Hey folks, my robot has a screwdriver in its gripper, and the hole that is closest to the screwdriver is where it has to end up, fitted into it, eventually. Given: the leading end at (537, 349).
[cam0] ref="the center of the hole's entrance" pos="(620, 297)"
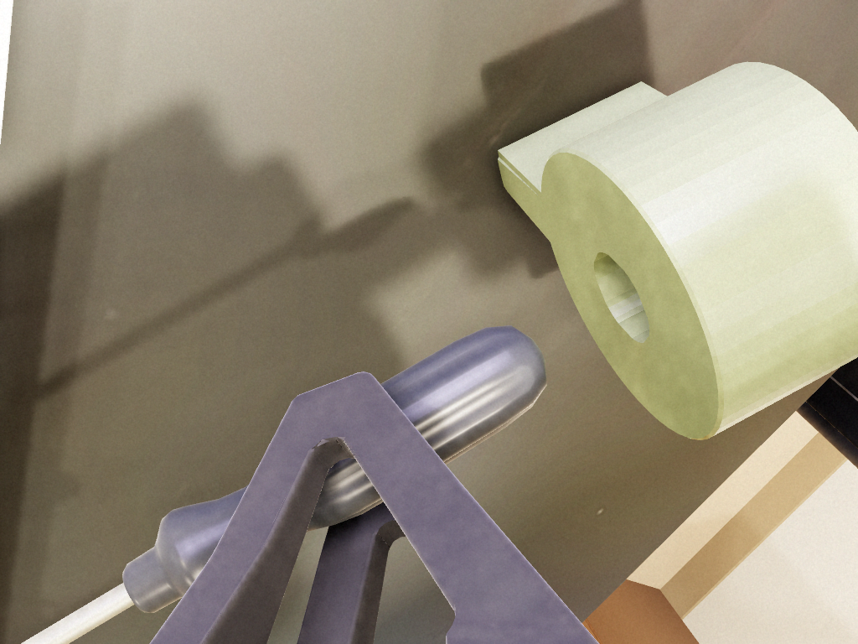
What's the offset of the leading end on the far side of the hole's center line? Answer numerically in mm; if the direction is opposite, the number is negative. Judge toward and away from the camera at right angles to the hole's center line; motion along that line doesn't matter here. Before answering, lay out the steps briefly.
Leading end at (537, 349), hole at (620, 297)
Gap along the axis ≈ 19.6 mm
Pushed straight in, it lands at (632, 300)
Its miss has a component of 9.2 px toward the camera
Scale that way ≈ 1.83 px/mm
Offset = 9.2 / 1.83 = 5.0 mm
Answer: -5.0
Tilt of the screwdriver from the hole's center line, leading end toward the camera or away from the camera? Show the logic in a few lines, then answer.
If it were straight, the screwdriver would be seen about 77° from end-on
It's seen about 81° from end-on
Its rear end leans 81 - 77 = 4° away from the camera, so its leading end points toward the camera
Answer: toward
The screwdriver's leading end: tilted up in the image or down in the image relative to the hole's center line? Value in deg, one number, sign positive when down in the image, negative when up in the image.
-4
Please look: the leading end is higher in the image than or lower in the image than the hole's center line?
lower
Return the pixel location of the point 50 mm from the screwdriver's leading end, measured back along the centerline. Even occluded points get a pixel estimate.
(291, 497)
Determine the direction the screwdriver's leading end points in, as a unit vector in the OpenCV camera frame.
[0.86, -0.51, 0.07]
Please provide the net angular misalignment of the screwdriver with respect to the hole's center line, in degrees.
5°
